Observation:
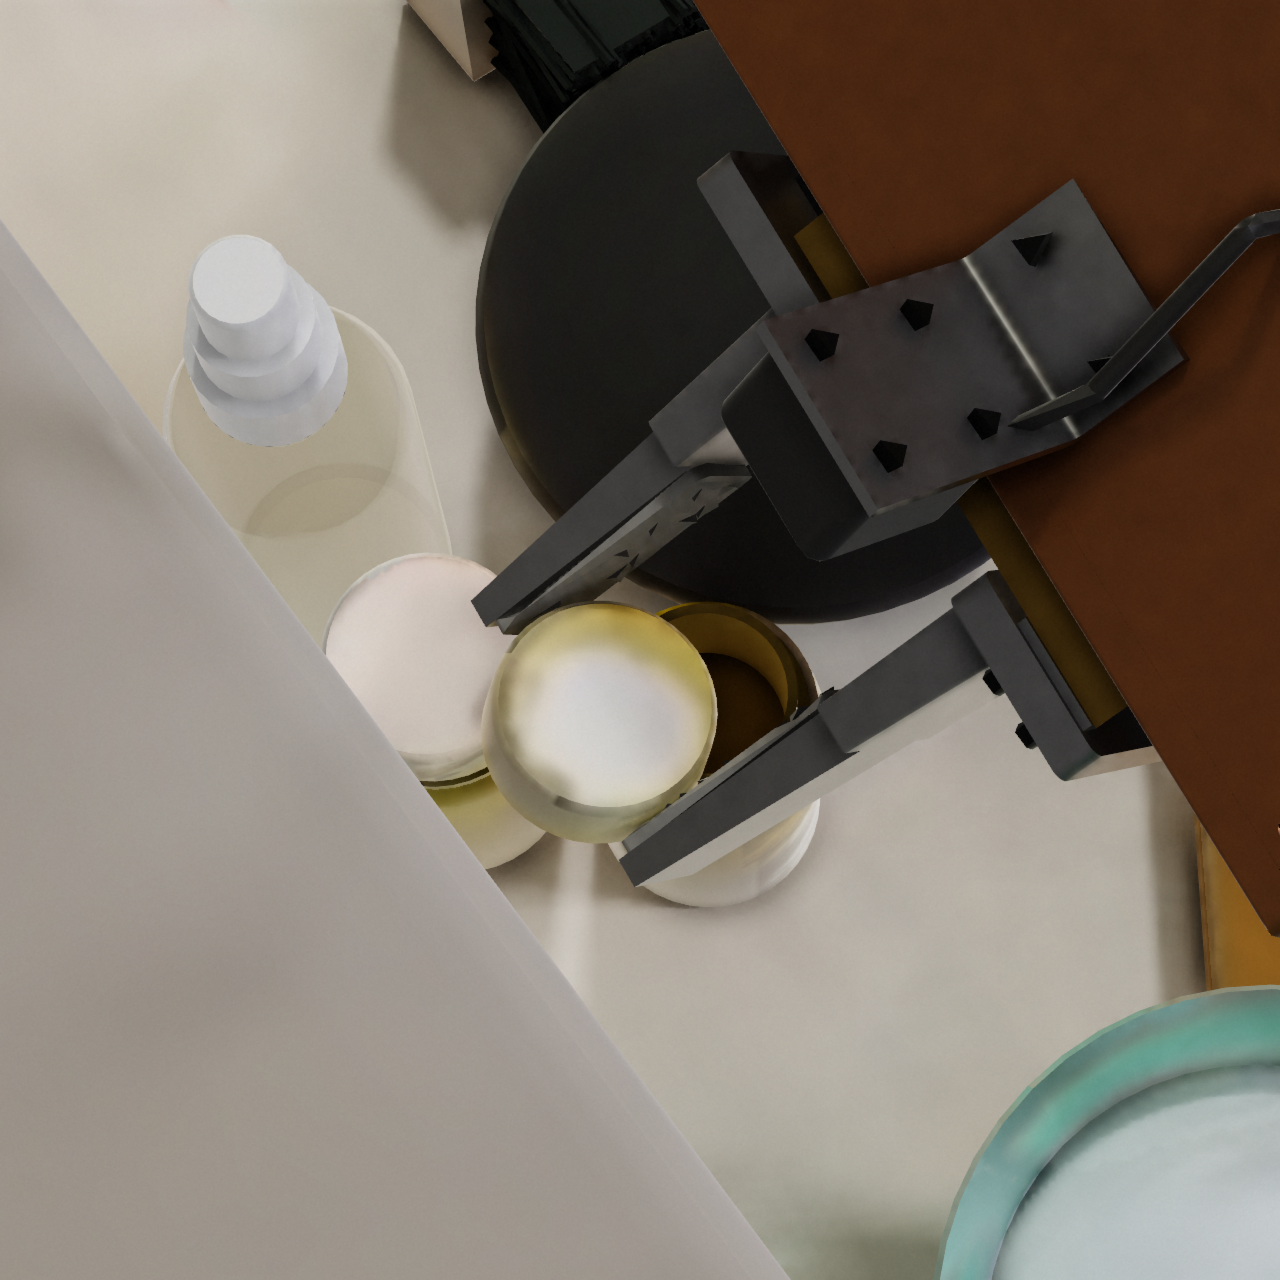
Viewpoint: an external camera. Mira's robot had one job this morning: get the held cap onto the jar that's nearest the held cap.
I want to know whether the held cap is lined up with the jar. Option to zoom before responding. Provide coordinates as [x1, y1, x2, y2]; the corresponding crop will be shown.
[280, 500, 880, 1100]
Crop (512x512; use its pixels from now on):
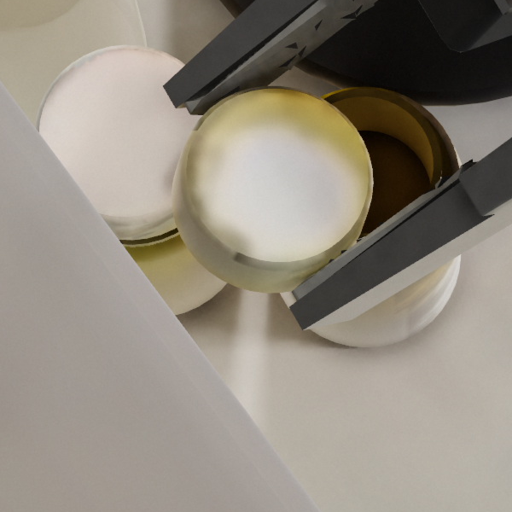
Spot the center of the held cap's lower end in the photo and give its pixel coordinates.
(267, 202)
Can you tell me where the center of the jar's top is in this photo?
(363, 164)
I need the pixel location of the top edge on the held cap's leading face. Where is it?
(267, 110)
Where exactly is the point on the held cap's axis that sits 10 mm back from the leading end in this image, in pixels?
(274, 183)
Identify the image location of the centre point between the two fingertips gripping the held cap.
(262, 199)
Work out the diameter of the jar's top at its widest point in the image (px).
159 px
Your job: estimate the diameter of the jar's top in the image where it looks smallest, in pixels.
153 px
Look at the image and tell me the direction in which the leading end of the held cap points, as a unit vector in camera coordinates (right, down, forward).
[-0.12, 0.33, 0.94]
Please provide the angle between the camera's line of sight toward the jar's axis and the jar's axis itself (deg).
13°
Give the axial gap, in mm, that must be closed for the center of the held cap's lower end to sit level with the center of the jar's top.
Hard to tell from nearly end-on: about 0 to 58 mm. A look from the side would settle it.
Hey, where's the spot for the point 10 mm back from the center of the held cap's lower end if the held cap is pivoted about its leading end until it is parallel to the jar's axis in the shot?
(265, 188)
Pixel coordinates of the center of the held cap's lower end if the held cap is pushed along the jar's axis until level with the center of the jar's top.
(269, 213)
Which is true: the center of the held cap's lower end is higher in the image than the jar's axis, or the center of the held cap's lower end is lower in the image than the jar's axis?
Lower
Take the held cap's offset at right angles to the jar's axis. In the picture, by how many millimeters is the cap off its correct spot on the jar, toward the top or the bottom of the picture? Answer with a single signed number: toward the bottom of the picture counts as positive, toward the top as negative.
+8.2 mm
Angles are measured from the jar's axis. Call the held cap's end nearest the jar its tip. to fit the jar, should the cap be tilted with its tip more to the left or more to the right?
right
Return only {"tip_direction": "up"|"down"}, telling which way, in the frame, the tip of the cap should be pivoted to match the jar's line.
{"tip_direction": "up"}
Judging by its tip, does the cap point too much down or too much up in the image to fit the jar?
down
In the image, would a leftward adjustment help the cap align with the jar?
No
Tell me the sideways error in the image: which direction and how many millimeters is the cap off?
Left, 15.5 mm
